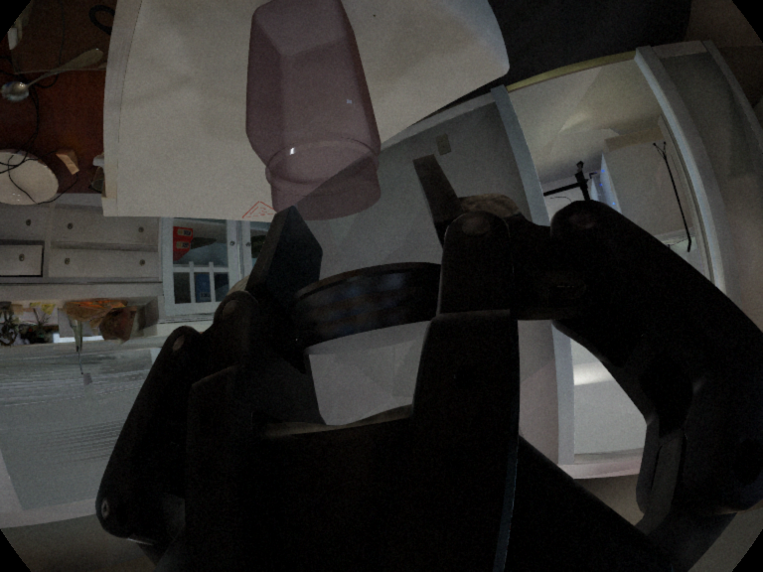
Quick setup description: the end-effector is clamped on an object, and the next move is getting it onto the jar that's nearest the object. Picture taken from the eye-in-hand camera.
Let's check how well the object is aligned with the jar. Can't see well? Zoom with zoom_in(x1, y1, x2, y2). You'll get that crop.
zoom_in(210, 0, 610, 400)
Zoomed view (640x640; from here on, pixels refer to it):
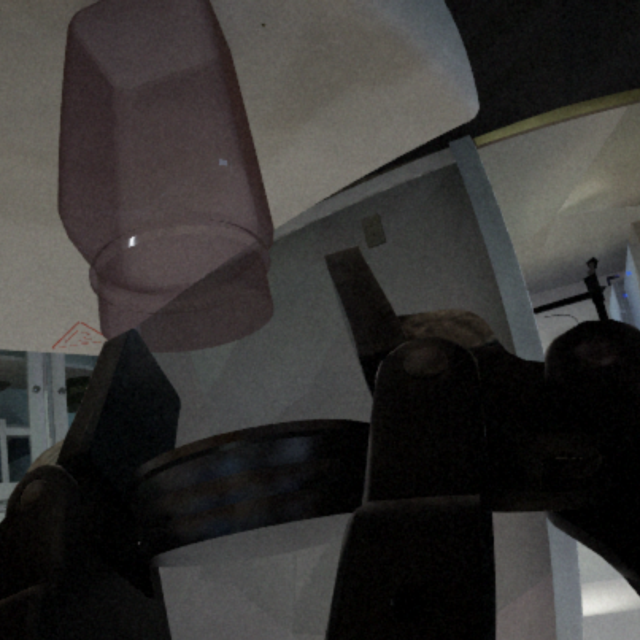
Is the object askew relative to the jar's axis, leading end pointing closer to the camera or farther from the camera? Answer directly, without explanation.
farther
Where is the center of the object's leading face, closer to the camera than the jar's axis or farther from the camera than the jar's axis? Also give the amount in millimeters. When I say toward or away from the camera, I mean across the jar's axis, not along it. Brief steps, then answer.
Leading end at (259, 471), jar at (187, 322)
Gap along the axis ≈ 34.5 mm
Pushed straight on, it lands at (232, 277)
Its miss has a component of 39.1 px closer to the camera
Scale that way ≈ 2.09 px/mm
Offset = 39.1 / 2.09 = 18.7 mm
Answer: 18.7 mm closer
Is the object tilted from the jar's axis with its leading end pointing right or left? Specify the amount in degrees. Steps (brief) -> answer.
Leading end at (259, 471)
10 mm back along its center line: (271, 532)
If it were straight, that would be at (268, 533)
The difference has a component of 2.2 px right
At about 6.29 px/mm, that's 2.2 / 6.29 = 0.3 mm
Its rear end leans asin(0.3 / 10) = 2° that way, so its leading end points left
Answer: 2° left
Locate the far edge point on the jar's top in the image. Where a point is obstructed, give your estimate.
(194, 350)
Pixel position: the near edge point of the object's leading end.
(262, 424)
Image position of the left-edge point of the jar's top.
(101, 335)
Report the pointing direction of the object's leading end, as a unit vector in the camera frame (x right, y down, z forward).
[-0.19, -0.94, 0.27]
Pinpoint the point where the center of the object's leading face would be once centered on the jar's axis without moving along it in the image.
(207, 485)
